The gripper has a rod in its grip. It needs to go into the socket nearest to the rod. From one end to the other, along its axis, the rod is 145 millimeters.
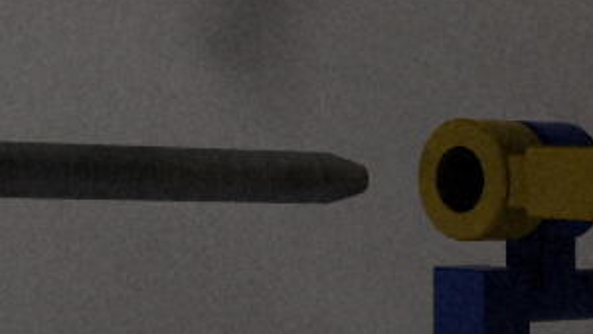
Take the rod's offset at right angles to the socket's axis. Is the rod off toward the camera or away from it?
away
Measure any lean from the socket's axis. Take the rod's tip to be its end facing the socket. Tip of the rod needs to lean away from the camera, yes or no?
Yes
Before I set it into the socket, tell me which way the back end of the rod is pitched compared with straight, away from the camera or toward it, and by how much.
Away from the camera by 5°
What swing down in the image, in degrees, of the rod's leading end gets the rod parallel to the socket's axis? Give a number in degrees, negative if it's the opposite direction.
-1
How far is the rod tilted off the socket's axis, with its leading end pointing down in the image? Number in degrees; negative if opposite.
1
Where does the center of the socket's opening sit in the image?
(459, 179)
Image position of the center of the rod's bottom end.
(359, 179)
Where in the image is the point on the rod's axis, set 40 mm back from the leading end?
(65, 171)
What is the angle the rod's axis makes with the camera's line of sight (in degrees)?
52°
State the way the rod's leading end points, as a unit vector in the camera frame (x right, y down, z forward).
[0.86, 0.09, 0.50]
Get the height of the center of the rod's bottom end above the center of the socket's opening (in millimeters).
6.2 mm
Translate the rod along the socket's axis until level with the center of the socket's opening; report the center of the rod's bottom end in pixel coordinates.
(398, 179)
